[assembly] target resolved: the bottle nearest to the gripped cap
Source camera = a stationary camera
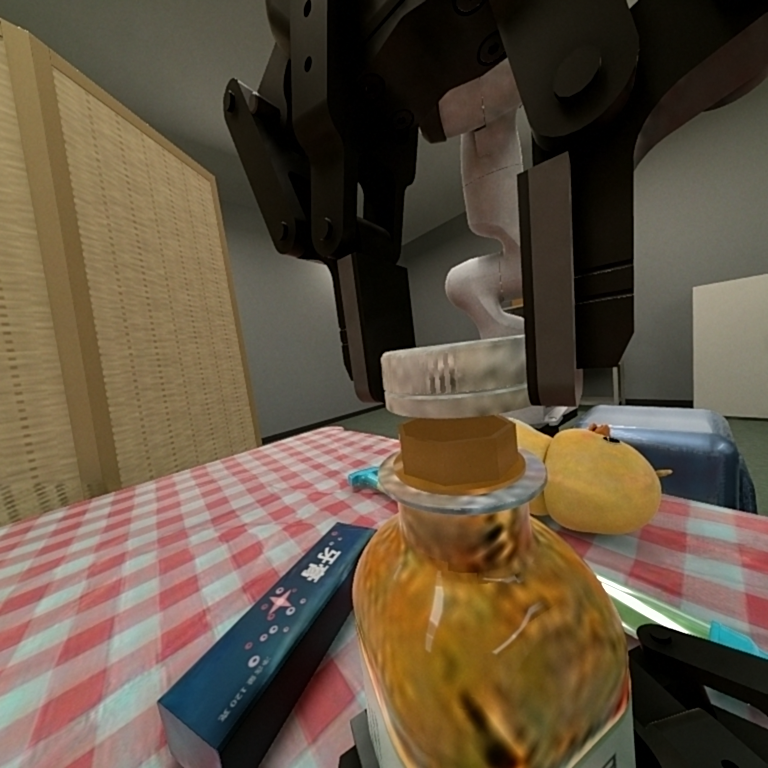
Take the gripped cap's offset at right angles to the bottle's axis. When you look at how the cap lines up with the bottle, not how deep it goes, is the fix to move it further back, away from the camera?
Yes

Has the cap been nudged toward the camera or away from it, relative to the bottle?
Toward it

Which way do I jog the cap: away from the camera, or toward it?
away

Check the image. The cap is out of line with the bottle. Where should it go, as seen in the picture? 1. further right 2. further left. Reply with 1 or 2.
2

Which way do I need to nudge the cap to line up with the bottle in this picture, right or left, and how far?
Left, 2.6 mm
